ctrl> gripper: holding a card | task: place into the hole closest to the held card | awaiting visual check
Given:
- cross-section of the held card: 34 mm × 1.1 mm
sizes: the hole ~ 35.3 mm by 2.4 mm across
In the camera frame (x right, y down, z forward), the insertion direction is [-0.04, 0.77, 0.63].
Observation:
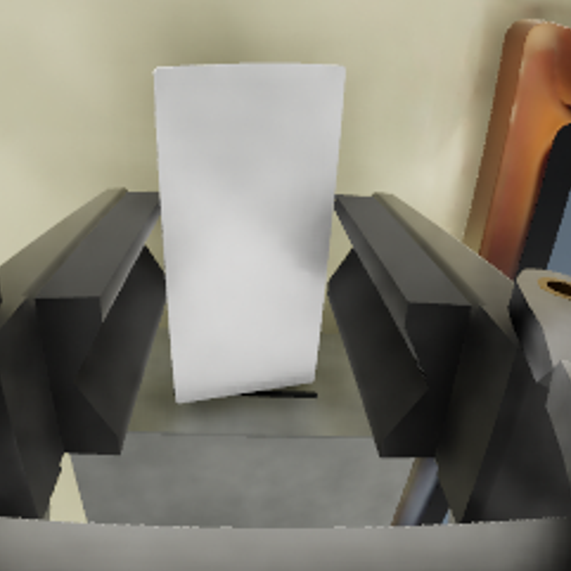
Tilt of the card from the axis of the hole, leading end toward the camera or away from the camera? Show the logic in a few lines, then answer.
If it were straight, the card would be seen about 51° from end-on
It's seen about 49° from end-on
Its rear end leans 51 - 49 = 2° toward the camera, so its leading end points away from the camera
=> Away
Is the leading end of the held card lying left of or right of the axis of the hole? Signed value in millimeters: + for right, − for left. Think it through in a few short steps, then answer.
Leading end at (246, 391), hole at (245, 393)
Gap along the axis ≈ 1.9 mm
Pushed straight in, it lands at (246, 397)
Its miss has a component of 0.5 px right
Scale that way ≈ 4.13 px/mm
Offset = 0.5 / 4.13 = 0.1 mm
=> 0.1
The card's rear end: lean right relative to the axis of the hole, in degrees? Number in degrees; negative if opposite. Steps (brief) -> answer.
Leading end at (246, 391)
50 mm back along its center line: (250, 191)
If it were straight, that would be at (257, 187)
The difference has a component of 6.8 px left
At about 5.29 px/mm, that's 6.8 / 5.29 = 1.3 mm
Its rear end leans asin(1.3 / 50) = 1° that way, so its leading end points right
=> -1
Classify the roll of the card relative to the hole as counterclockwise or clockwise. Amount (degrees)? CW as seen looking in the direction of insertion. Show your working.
Across its leading end, its midline runs from (176, 402) to (313, 380)
Matched to the hole, that would run from (175, 390) to (316, 391)
So it's rolled about 14° counterclockwise
=> 14° counterclockwise
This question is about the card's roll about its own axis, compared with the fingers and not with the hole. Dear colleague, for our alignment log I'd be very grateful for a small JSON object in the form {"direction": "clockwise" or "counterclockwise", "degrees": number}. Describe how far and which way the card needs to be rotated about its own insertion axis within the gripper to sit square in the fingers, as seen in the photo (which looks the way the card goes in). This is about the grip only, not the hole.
{"direction": "clockwise", "degrees": 14}
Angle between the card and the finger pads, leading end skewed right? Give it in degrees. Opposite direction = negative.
0
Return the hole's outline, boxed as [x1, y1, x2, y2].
[172, 388, 317, 398]
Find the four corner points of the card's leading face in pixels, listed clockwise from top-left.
(175, 400), (312, 379), (313, 382), (176, 403)
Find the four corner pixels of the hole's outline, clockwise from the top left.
(173, 388), (316, 392), (317, 398), (172, 394)
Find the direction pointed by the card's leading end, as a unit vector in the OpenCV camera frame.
[-0.01, 0.75, 0.66]
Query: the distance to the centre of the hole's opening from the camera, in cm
13.4 cm
